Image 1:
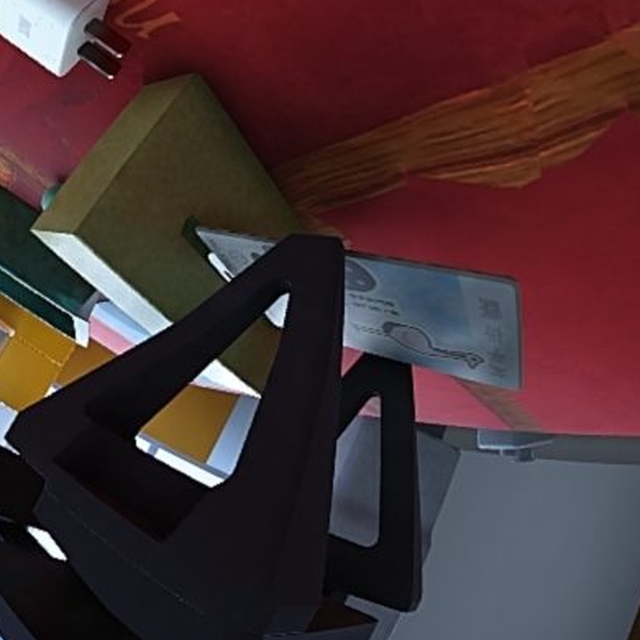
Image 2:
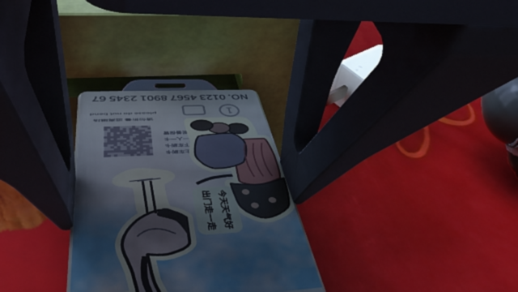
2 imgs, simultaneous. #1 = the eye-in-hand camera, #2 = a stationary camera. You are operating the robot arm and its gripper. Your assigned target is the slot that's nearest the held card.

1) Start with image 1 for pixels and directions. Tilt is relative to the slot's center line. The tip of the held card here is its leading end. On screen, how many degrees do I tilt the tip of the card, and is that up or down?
4°, down
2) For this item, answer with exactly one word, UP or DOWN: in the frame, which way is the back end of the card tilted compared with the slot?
DOWN
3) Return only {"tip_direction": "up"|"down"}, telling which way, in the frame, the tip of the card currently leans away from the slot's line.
{"tip_direction": "up"}
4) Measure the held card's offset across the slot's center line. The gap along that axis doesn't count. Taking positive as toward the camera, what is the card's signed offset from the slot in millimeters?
+6.5 mm
